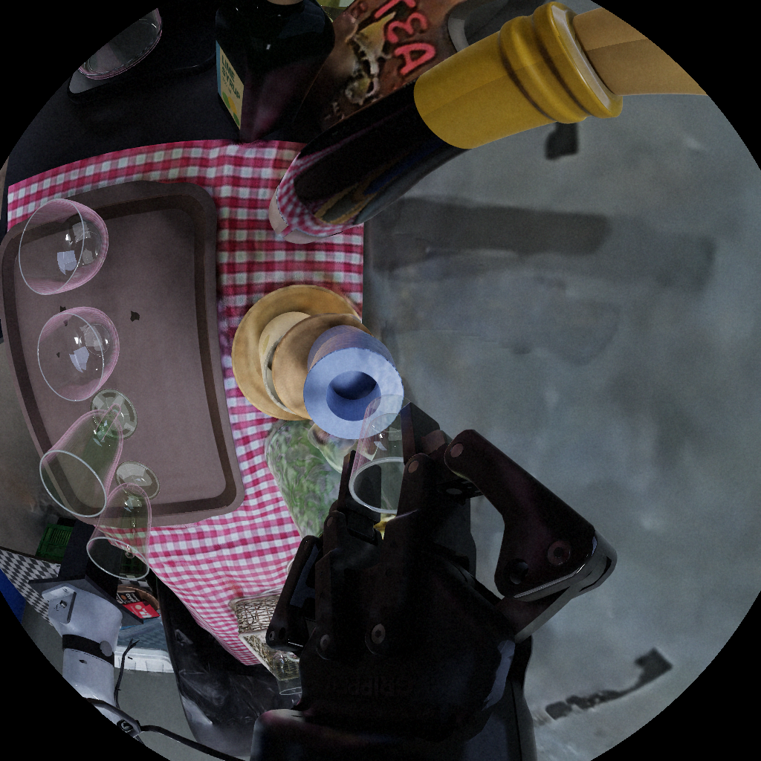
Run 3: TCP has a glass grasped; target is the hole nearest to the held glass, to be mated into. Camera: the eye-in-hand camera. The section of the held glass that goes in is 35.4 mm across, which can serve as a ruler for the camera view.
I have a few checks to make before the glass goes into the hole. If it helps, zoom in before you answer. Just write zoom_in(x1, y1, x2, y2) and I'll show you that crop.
zoom_in(330, 350, 540, 560)
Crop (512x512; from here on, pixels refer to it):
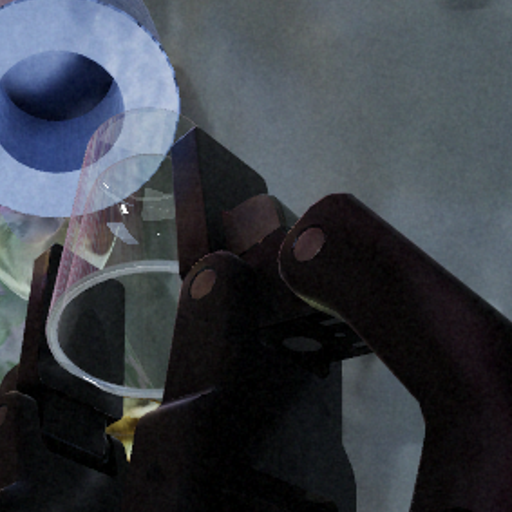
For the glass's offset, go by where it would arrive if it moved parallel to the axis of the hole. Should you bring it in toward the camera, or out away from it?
In toward the camera
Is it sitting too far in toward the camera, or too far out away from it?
Too far out away from it
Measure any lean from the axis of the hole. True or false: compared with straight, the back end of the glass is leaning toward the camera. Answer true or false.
false
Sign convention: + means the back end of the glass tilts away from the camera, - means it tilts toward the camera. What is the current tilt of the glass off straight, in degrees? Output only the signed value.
+7.5
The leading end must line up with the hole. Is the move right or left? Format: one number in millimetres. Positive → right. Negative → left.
-21.4
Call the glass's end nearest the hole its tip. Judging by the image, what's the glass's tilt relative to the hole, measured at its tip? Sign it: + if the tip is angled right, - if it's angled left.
6.7°
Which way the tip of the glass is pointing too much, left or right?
It points too much to the right.
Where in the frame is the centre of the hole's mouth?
x=57, y=114
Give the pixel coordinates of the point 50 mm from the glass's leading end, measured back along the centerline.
x=151, y=314
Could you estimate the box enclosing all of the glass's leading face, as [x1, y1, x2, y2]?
[86, 104, 210, 204]
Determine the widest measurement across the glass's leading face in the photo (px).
124 px
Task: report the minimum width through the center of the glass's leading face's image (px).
100 px
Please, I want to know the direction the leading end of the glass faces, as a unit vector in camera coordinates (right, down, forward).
[0.01, -0.50, 0.87]
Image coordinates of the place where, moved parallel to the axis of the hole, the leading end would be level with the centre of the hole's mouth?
x=137, y=114
